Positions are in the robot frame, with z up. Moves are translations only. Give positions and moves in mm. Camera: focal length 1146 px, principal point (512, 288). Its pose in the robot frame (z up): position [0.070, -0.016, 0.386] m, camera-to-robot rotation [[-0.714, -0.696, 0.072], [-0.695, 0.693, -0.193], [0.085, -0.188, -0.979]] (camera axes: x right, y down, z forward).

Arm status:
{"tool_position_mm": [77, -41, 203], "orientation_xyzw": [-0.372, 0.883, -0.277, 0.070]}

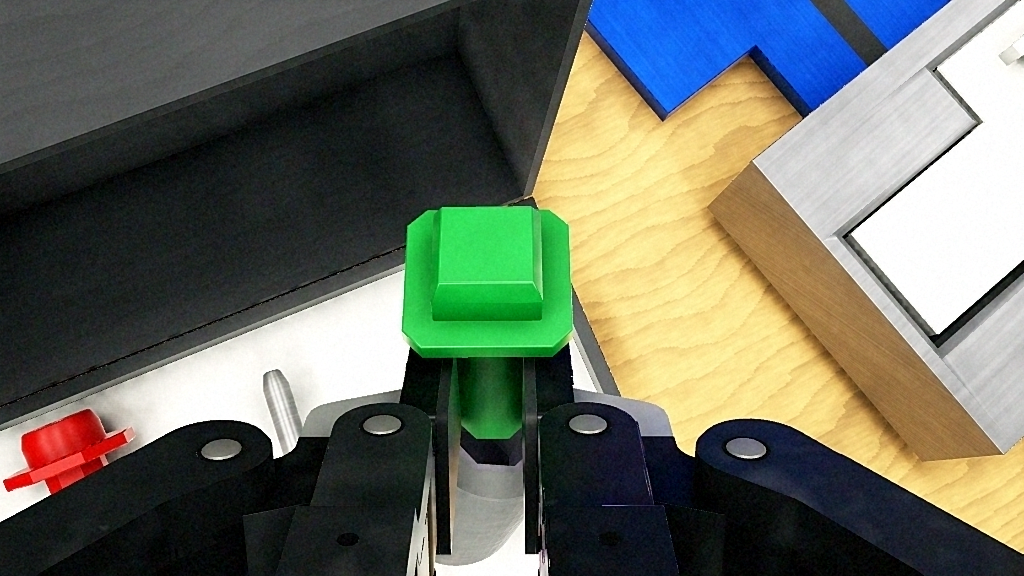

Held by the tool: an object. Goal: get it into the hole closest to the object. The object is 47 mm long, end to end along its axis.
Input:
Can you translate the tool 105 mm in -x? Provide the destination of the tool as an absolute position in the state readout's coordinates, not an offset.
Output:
[-28, -41, 203]
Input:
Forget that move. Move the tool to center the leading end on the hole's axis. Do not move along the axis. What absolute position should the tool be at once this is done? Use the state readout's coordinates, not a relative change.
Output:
[76, -45, 202]
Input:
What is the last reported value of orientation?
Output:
[-0.372, 0.883, -0.277, 0.070]
